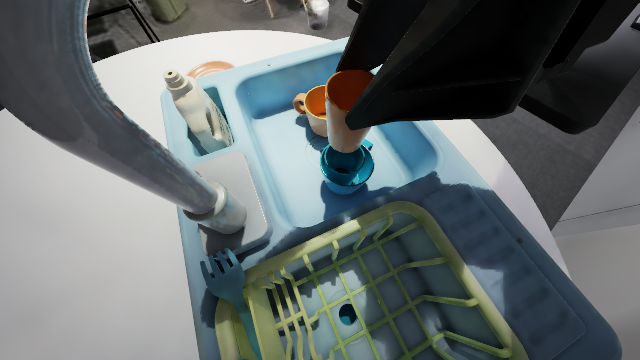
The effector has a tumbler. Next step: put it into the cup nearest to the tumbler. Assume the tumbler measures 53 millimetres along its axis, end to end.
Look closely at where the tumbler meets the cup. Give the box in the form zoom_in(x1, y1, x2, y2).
zoom_in(290, 70, 410, 190)
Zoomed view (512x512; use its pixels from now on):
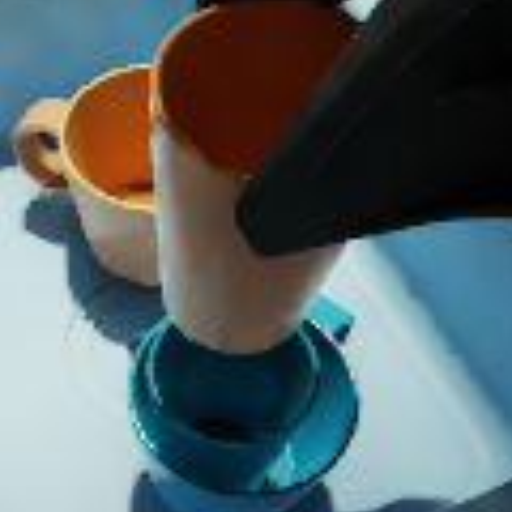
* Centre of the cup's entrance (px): [233, 368]
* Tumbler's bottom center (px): [234, 294]
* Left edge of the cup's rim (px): [154, 352]
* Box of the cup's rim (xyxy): [153, 302, 313, 440]
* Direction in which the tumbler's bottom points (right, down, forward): [-0.03, 0.42, 0.91]
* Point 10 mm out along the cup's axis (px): [239, 344]
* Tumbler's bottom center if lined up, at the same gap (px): [249, 302]
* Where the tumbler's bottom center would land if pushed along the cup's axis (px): [220, 361]

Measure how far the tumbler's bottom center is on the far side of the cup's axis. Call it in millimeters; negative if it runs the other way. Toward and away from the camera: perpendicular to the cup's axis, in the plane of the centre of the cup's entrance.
1.3

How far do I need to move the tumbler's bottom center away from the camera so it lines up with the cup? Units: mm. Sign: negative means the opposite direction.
-1.3

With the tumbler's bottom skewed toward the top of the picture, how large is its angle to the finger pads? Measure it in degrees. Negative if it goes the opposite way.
-2

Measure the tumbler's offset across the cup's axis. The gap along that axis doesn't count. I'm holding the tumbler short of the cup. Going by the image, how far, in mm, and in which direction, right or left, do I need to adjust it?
3.3 mm, right

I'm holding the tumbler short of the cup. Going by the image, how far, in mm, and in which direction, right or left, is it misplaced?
3.3 mm, left
